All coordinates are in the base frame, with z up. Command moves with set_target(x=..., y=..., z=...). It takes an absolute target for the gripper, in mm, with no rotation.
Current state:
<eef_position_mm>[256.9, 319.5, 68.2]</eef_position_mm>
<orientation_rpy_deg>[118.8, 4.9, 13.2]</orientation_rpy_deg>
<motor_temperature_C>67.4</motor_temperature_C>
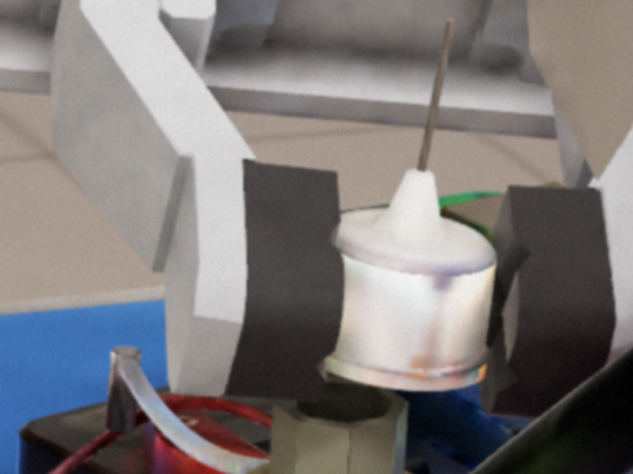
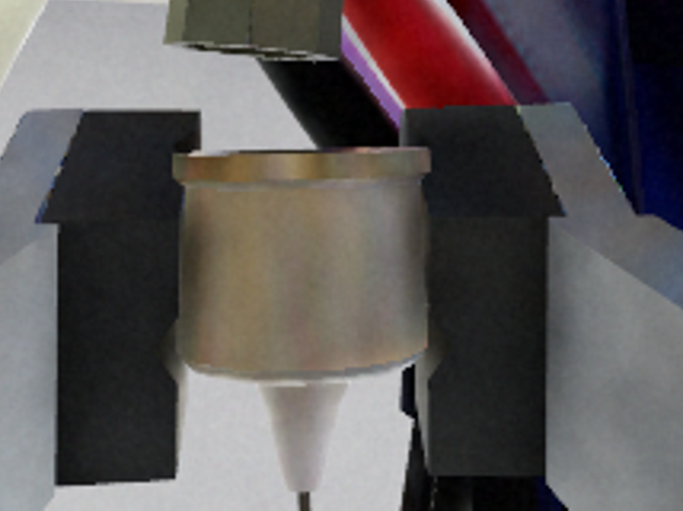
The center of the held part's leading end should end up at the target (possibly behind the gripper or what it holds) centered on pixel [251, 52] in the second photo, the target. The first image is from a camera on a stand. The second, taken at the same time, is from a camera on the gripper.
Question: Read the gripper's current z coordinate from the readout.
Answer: 68.2 mm
